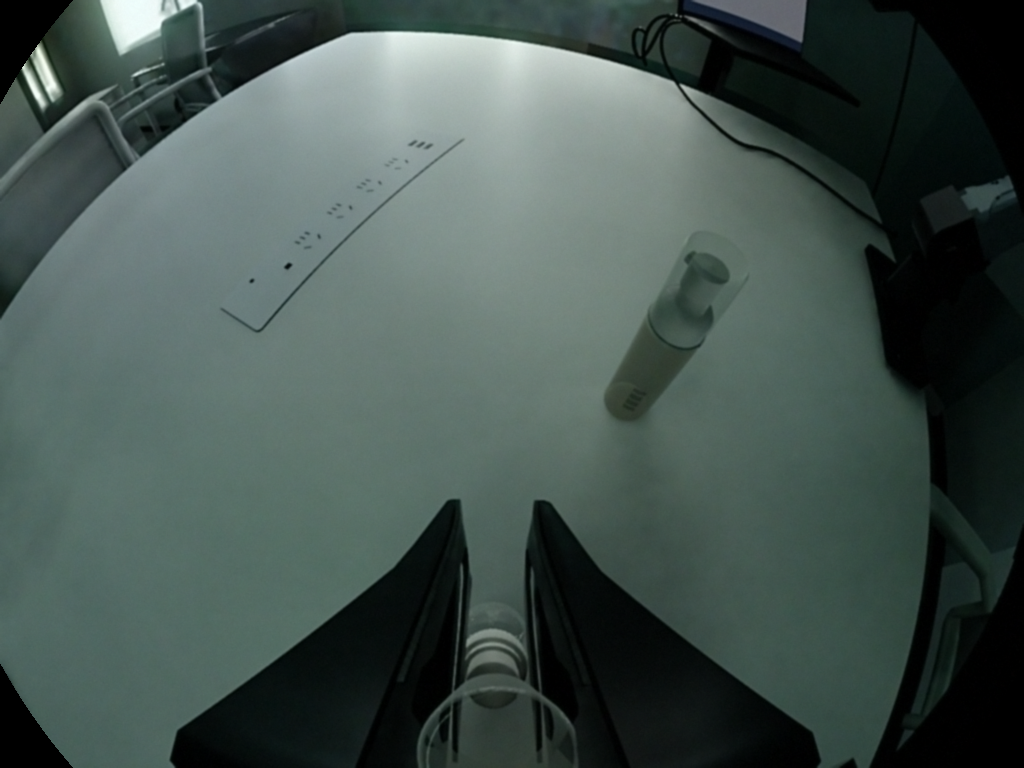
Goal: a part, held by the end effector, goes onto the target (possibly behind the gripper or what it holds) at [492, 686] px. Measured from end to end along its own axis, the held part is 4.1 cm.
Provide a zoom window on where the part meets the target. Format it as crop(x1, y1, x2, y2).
crop(410, 588, 590, 768)
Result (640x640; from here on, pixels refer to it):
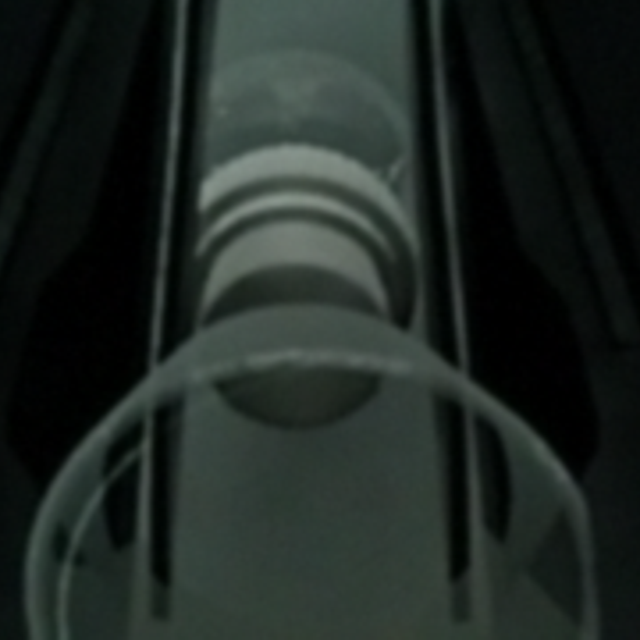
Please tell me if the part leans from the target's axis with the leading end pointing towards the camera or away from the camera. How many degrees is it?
12° away
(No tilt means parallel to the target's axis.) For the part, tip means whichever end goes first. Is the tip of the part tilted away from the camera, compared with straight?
Yes
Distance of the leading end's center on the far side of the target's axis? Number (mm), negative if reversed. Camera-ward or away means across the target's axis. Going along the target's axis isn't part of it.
7.1
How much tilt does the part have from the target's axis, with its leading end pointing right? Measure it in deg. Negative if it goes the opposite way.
0
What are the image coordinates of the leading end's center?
[304, 467]
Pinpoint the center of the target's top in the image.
[293, 348]
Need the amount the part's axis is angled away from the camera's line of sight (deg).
9
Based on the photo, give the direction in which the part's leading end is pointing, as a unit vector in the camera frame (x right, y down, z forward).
[-0.05, 0.63, 0.78]
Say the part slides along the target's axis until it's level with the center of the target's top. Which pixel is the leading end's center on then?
[303, 437]
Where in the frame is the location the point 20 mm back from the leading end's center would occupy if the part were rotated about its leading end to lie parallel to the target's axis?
[307, 583]
